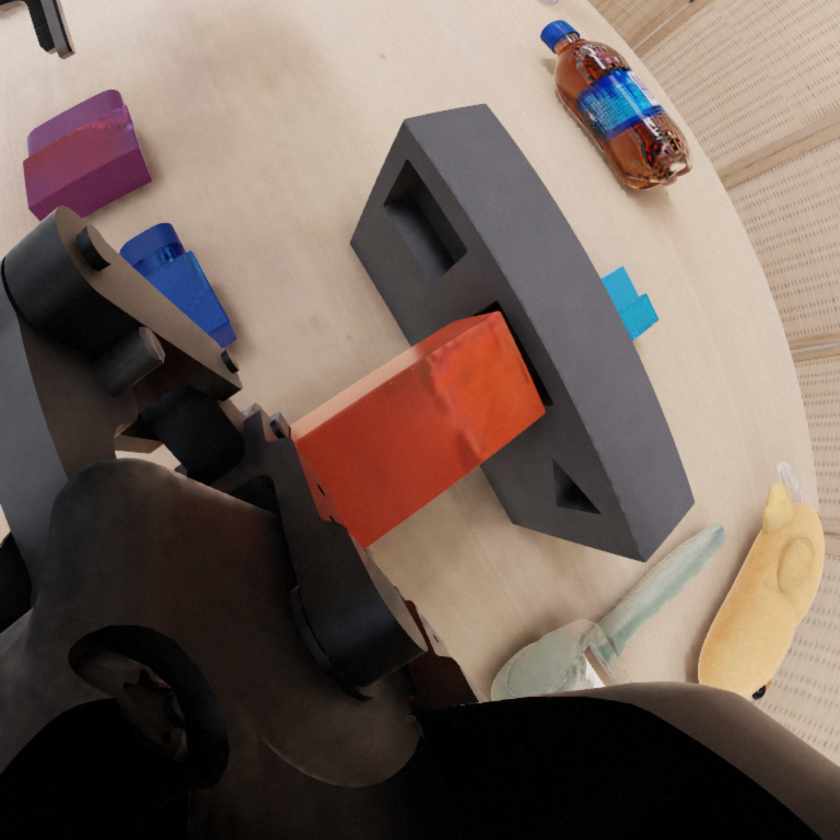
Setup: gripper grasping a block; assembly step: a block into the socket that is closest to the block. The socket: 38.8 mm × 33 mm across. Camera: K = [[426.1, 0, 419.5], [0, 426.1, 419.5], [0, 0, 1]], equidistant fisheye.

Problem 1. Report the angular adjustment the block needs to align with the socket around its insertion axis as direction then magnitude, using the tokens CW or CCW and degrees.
CCW 9
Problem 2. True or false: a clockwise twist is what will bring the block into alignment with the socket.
False
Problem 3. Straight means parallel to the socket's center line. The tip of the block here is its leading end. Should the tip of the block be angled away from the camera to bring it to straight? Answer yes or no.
yes
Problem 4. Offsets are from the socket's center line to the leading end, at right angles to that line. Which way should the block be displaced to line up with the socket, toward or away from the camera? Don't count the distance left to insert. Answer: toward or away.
away
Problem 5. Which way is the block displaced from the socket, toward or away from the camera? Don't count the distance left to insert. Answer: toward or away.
toward
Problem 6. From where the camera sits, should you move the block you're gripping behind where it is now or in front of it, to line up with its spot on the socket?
Behind
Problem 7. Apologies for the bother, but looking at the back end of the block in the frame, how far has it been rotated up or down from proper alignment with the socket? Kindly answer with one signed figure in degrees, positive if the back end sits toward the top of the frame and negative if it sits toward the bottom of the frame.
-2°
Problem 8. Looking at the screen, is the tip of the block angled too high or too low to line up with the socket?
Too high
